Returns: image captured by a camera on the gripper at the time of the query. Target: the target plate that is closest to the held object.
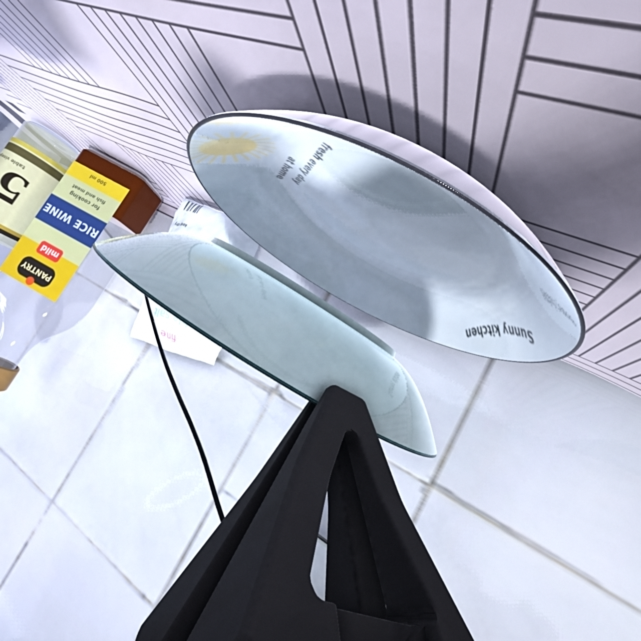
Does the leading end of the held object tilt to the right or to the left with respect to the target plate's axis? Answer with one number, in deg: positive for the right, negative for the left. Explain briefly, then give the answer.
Leading end at (305, 297)
30 mm back along its center line: (276, 343)
If it were straight, that would be at (278, 345)
The difference has a component of 2.8 px to the left
At about 1.84 px/mm, that's 2.8 / 1.84 = 1.5 mm
Its tail end leans asin(1.5 / 30) = 3° that way, so its leading end points to the right
Answer: 3

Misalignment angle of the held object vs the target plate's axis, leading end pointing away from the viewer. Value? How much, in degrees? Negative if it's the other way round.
-6

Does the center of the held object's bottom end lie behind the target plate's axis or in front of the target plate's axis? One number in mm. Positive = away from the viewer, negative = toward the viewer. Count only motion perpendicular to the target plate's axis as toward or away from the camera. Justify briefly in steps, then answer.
Leading end at (305, 297), target plate at (364, 268)
Gap along the axis ≈ 24.3 mm
Pushed straight in, it lands at (326, 259)
Its miss has a component of 11.7 px away from the viewer
Scale that way ≈ 0.53 px/mm
Offset = 11.7 / 0.53 = 22.1 mm
Answer: 22.1

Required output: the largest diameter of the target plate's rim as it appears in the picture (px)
432 px

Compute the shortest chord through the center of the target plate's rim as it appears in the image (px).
145 px

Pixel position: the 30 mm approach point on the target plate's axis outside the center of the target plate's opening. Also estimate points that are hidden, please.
(336, 319)

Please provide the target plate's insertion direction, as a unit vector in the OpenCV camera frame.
[0.48, -0.87, 0.13]

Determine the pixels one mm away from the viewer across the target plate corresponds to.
0.6

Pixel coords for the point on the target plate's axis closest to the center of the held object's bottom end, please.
(341, 309)
